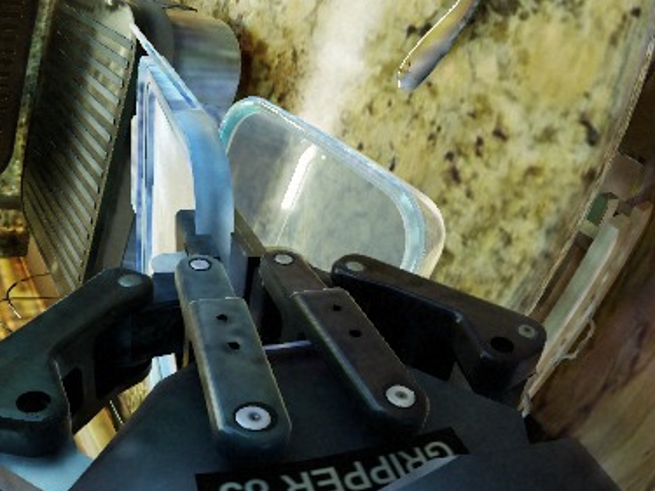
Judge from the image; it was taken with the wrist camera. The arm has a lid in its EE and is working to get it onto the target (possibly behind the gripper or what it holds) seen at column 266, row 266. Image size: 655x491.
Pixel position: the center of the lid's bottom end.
(176, 251)
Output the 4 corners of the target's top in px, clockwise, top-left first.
(231, 82), (442, 212), (292, 460), (165, 292)
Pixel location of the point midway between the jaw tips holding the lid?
(206, 235)
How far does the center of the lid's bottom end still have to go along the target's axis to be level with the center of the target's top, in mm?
63.6 mm
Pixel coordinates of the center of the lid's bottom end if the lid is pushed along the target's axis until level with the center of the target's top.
(271, 243)
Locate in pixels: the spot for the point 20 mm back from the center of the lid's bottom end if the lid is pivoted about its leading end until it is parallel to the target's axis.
(141, 253)
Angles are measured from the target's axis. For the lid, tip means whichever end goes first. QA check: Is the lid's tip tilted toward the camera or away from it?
The tip is tilted 23° toward the camera.
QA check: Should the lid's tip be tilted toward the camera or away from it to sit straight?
The tip should be tilted 23° away from the camera.
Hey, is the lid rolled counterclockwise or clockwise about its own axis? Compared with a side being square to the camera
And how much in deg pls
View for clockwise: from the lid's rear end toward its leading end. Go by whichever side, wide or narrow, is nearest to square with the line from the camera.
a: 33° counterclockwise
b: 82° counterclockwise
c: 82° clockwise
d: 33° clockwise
d
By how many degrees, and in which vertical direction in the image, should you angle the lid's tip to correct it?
2° up
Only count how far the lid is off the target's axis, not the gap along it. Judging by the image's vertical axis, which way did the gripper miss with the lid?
Up
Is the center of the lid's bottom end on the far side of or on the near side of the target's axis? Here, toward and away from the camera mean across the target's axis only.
Near side
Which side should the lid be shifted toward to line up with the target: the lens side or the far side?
the far side
